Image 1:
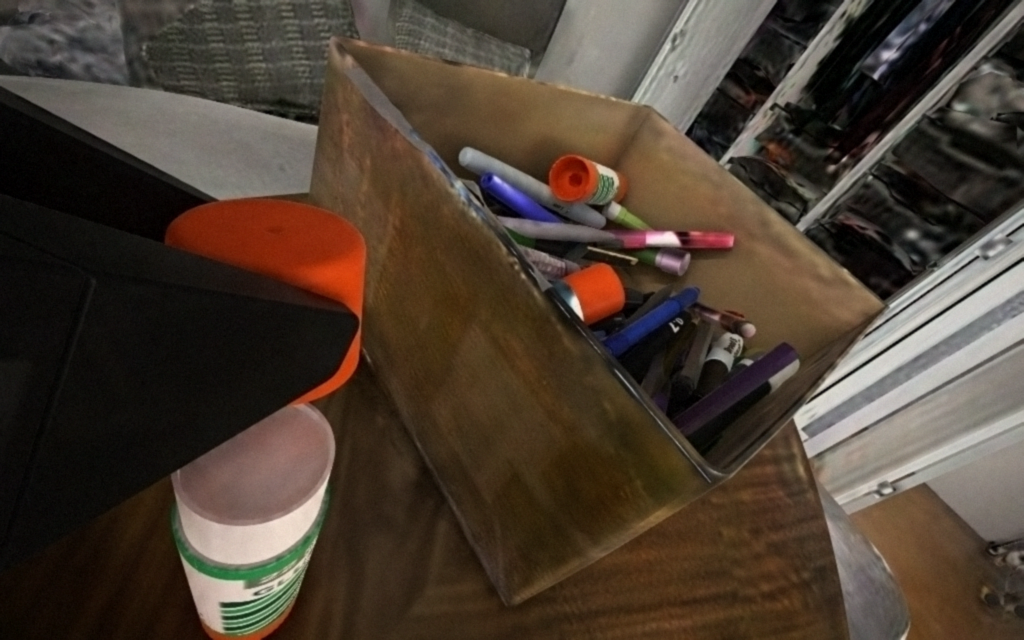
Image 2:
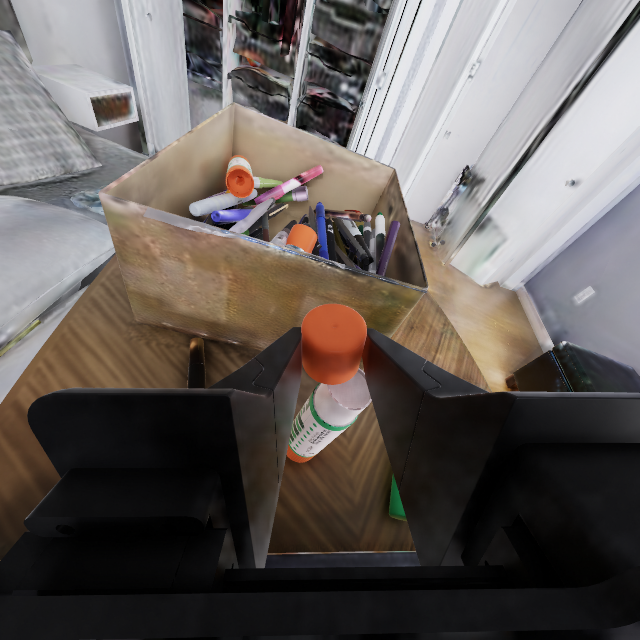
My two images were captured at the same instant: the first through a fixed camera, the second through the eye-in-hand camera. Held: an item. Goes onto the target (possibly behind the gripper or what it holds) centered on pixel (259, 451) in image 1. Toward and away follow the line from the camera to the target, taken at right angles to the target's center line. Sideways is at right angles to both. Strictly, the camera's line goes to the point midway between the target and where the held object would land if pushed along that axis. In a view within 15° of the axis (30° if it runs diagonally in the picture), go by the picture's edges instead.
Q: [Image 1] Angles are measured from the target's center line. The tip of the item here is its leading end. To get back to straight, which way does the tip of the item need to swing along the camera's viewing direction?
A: Away from the camera
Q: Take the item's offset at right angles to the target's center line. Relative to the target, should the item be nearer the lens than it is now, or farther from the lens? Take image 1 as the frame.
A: Nearer
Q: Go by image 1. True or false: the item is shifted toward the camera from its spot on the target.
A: False
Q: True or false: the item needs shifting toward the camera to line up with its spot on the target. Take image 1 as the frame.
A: True
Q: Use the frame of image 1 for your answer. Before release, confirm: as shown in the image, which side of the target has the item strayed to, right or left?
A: Right
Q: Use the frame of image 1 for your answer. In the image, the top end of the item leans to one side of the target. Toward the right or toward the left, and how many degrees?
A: Toward the left, 5°
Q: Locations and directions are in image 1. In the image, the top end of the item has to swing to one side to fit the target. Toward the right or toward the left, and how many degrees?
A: Toward the right, 5°
